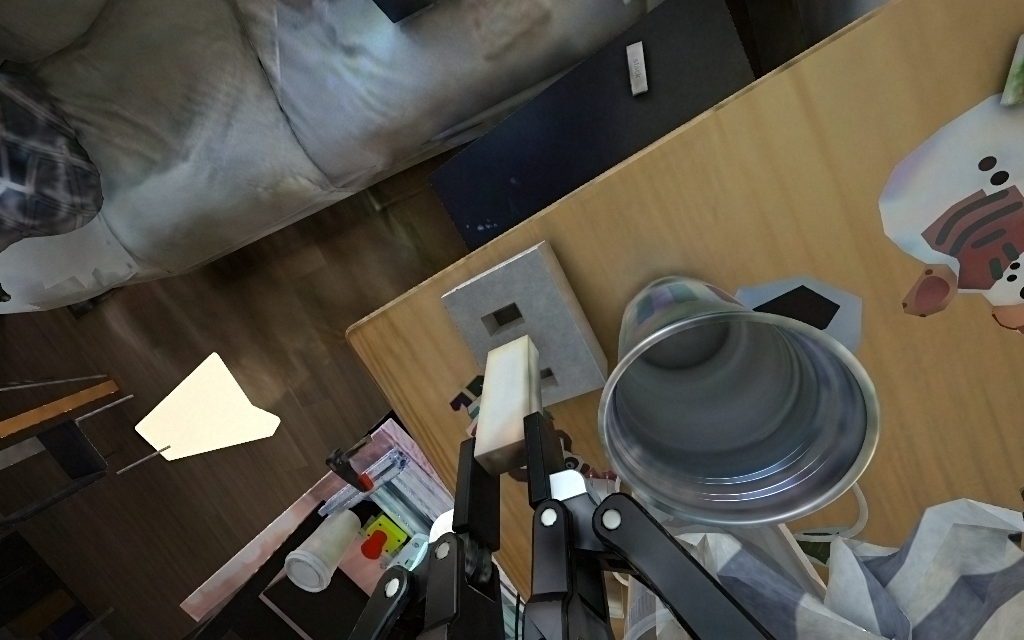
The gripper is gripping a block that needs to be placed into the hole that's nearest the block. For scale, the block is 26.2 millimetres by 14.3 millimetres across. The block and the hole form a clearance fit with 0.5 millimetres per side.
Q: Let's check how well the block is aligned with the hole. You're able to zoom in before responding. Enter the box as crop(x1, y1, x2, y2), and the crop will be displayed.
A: crop(400, 250, 640, 490)
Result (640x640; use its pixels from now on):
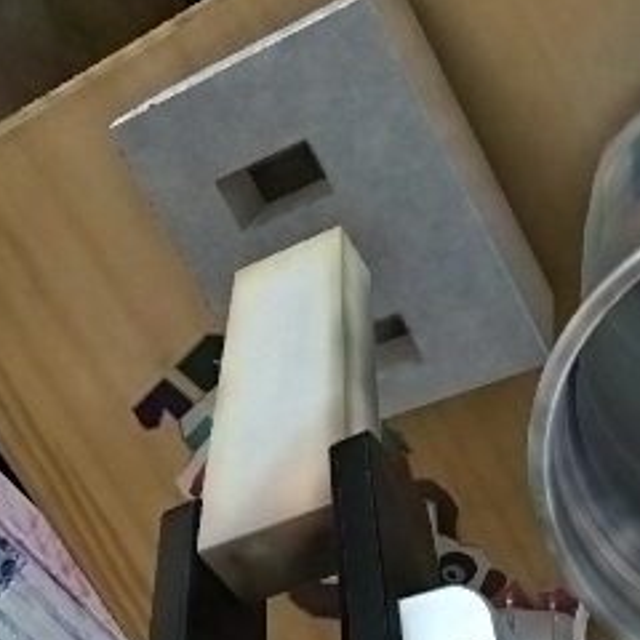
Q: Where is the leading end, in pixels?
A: (302, 272)
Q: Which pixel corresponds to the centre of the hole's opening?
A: (273, 187)
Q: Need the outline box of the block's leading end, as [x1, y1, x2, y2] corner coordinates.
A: [234, 223, 370, 317]
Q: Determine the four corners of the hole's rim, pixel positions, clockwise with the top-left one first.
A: (213, 181), (306, 138), (335, 192), (242, 233)
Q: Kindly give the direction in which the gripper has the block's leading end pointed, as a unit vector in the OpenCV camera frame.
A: [0.03, -0.49, 0.87]
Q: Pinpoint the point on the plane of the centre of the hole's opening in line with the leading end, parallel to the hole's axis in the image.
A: (331, 223)
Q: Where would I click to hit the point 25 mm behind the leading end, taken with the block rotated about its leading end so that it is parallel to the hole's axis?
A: (272, 324)
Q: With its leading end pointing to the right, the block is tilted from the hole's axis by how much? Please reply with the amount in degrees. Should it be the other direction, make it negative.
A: -12
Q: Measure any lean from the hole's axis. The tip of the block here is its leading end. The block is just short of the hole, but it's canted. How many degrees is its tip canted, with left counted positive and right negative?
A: +12°
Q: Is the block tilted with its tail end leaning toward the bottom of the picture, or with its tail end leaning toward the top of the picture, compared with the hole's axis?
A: down
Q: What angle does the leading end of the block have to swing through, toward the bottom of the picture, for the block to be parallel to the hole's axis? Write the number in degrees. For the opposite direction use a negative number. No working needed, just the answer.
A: +10
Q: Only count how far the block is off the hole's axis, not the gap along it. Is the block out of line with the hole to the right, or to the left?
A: right
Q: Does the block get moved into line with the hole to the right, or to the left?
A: left
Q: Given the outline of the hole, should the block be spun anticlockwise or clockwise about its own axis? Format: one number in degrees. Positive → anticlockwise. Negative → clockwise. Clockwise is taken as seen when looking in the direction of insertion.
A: +2
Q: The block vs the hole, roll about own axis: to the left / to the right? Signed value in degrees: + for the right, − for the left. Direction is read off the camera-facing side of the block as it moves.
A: +2
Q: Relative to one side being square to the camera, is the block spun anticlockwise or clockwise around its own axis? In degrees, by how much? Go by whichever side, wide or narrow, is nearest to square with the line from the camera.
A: 30 deg anticlockwise
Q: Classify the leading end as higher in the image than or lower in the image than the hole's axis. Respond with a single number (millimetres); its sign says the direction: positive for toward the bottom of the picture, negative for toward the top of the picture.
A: +8
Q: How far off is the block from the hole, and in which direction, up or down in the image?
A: 8 mm down
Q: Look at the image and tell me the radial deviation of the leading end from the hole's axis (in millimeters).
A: 17
